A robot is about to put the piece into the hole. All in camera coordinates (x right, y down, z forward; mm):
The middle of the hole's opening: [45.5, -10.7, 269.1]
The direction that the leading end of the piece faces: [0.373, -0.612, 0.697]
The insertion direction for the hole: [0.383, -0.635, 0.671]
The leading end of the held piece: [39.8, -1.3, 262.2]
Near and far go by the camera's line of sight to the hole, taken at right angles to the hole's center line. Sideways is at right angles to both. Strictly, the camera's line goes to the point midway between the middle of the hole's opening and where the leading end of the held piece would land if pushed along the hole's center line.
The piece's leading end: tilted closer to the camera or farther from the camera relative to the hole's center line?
Farther
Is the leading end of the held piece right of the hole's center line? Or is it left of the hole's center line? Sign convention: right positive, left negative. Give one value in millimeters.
-0.4
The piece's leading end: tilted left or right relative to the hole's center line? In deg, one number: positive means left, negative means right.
0
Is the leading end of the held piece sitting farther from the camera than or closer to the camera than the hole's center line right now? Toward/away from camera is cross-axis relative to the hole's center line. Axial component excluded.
Farther
